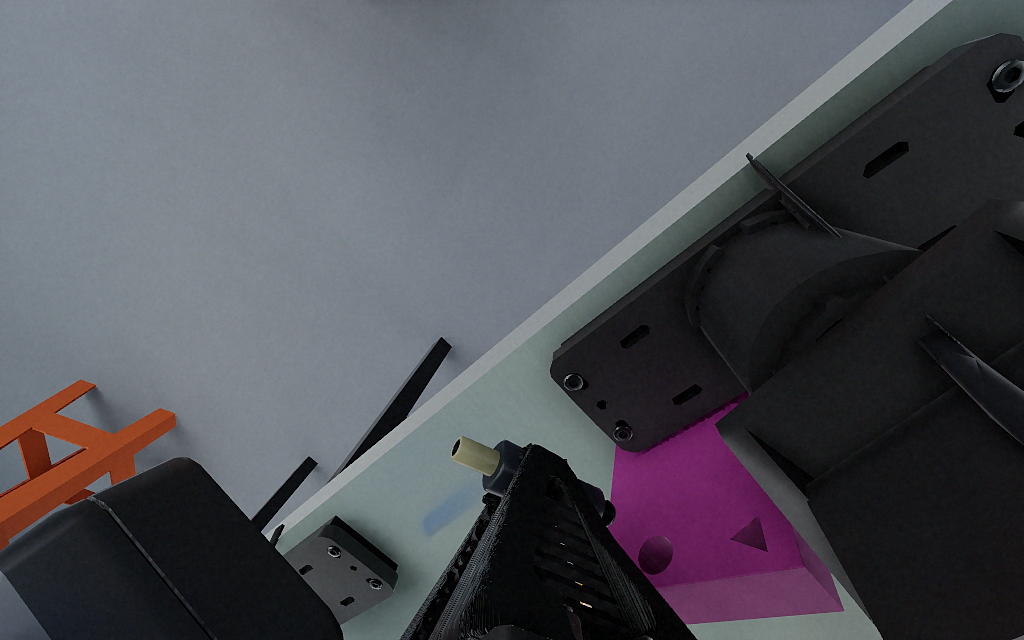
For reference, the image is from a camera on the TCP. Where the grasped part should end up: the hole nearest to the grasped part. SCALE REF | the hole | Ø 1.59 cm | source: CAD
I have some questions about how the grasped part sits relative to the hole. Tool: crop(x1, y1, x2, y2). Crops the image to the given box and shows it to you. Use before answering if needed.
crop(560, 490, 680, 610)
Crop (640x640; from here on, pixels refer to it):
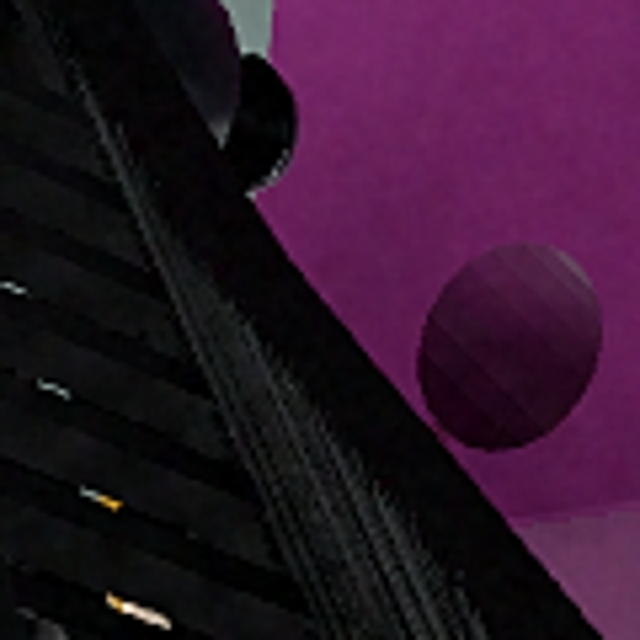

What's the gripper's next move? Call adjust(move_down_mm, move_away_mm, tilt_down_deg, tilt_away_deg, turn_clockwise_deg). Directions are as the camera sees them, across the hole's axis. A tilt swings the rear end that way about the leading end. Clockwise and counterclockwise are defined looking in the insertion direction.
adjust(-1.6, 0.9, -17, 2, 0)

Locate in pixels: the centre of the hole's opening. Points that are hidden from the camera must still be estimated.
(507, 343)

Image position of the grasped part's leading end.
(263, 133)

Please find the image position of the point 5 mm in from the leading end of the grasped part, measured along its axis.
(209, 109)

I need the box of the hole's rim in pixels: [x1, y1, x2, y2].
[417, 242, 602, 451]

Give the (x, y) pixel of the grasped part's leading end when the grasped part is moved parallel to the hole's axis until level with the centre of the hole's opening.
(501, 367)
